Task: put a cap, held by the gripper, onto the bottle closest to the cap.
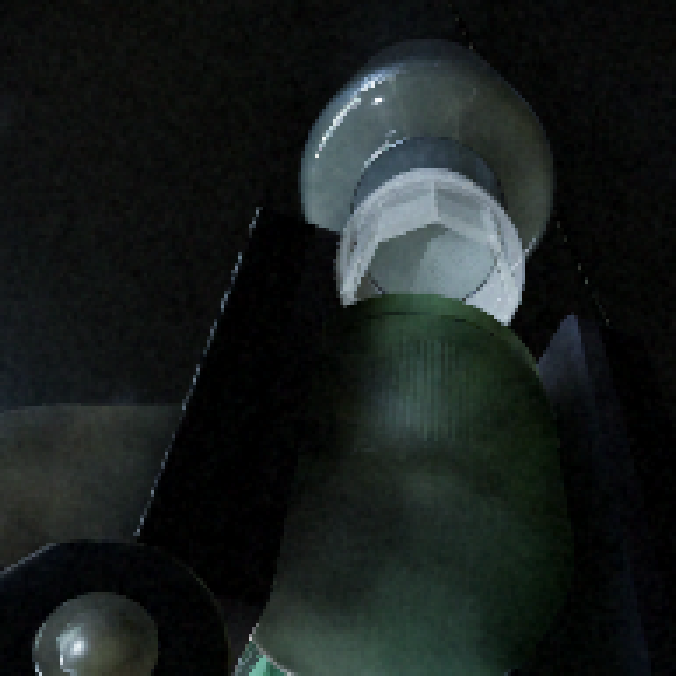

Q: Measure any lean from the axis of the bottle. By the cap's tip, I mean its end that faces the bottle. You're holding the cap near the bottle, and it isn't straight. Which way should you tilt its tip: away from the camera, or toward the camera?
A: away

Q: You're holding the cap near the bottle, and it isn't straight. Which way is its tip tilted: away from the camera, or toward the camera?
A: toward

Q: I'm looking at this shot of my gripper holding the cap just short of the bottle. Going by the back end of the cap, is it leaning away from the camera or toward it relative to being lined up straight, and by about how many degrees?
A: Away from the camera, 12.9°

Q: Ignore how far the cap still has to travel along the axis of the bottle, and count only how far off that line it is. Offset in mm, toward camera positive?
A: -3 mm

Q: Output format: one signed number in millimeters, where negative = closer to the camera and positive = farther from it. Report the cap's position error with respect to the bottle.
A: 3

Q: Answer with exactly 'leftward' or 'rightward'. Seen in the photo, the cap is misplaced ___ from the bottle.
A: leftward
